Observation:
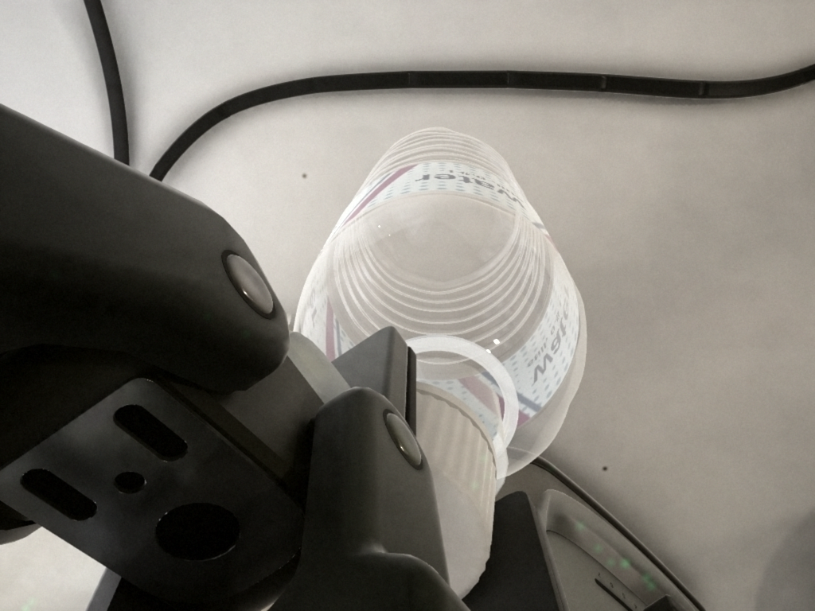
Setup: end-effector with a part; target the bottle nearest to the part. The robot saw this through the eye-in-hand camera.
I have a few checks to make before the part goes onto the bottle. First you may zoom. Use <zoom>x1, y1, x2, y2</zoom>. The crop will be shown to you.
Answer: <zoom>170, 211, 570, 611</zoom>
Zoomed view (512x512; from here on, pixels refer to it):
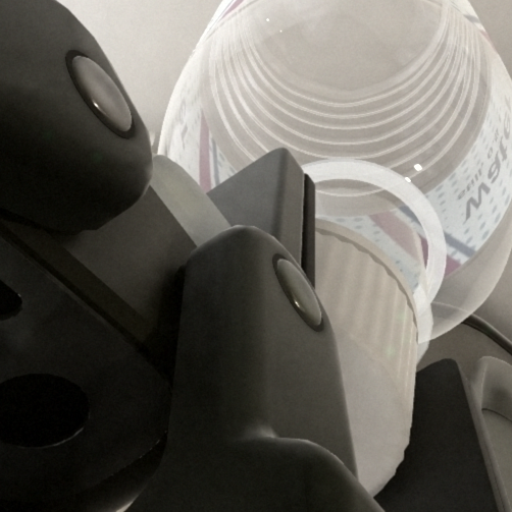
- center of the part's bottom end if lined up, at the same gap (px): (340, 340)
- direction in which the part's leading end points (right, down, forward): [0.14, -0.35, 0.93]
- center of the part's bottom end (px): (299, 321)
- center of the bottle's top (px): (340, 322)
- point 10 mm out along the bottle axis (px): (339, 371)

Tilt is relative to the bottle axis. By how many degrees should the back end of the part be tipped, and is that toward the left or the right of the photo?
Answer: 5.7°, toward the right.

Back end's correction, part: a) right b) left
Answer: a
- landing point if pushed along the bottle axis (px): (301, 304)

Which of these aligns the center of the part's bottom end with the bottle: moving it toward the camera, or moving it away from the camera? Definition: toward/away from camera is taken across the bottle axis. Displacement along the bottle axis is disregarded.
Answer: away

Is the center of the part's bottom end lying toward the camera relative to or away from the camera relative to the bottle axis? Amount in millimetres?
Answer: 2.2 mm toward

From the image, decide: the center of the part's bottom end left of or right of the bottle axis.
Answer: left

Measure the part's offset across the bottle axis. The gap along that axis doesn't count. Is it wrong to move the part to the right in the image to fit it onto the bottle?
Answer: No
